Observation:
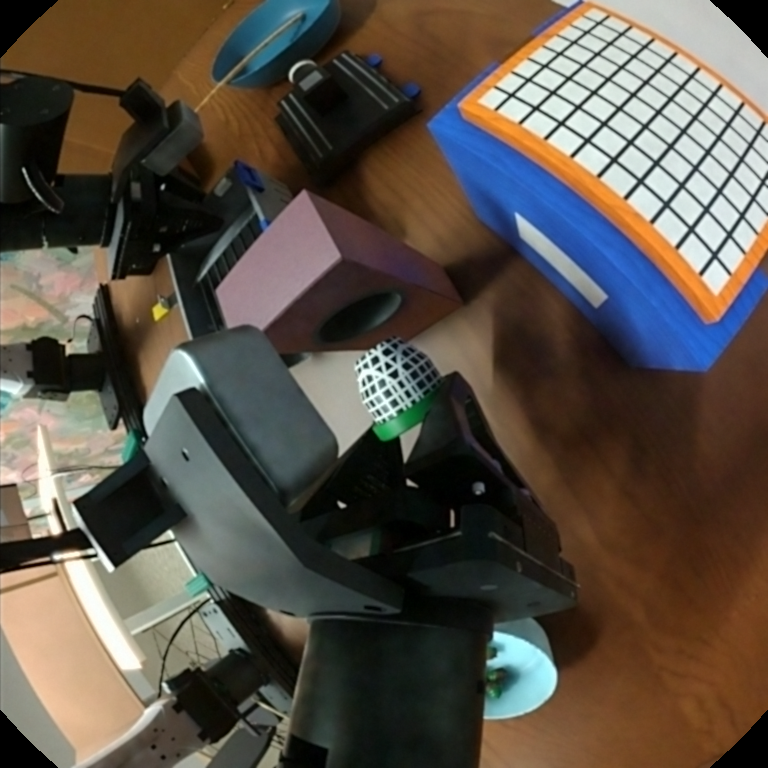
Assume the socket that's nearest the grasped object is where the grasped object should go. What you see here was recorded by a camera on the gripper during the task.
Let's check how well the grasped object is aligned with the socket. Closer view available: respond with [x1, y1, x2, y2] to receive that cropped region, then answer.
[230, 240, 470, 480]
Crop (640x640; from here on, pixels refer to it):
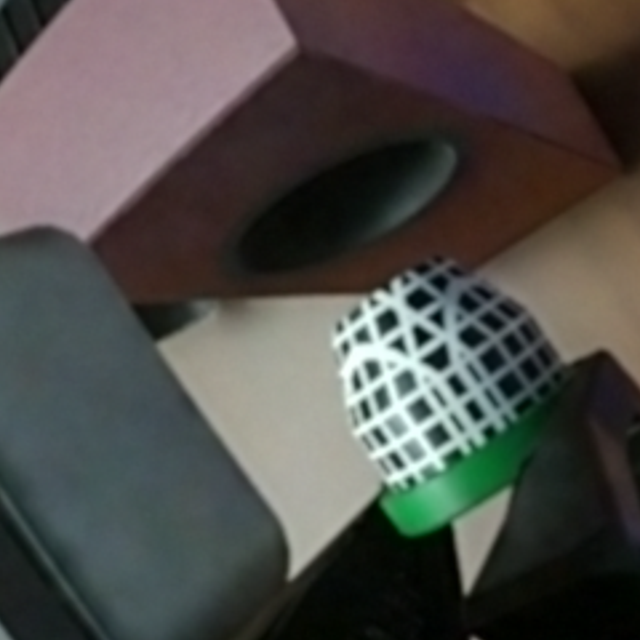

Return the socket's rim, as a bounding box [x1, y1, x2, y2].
[235, 140, 455, 273]

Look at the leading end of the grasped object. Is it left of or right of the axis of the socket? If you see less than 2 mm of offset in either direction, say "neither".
neither

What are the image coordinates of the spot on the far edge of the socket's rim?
[364, 243]

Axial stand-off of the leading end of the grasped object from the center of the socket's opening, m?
0.017 m

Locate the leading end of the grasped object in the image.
[386, 292]

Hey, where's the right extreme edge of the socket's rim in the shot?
[455, 156]

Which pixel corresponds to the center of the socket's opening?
[347, 210]

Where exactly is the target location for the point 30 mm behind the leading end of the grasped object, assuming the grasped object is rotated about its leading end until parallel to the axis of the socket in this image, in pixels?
[462, 440]

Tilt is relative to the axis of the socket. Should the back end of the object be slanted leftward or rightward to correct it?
It should be slanted leftward.

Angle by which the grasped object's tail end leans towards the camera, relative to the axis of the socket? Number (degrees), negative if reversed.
-10

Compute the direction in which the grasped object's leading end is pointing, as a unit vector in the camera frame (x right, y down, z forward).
[-0.57, -0.82, -0.02]

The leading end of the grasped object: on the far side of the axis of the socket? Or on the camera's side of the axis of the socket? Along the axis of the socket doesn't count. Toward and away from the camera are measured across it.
Far side

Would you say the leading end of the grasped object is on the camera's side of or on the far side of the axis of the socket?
Far side

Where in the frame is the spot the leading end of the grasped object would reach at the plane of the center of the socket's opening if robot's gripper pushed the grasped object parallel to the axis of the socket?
[347, 216]
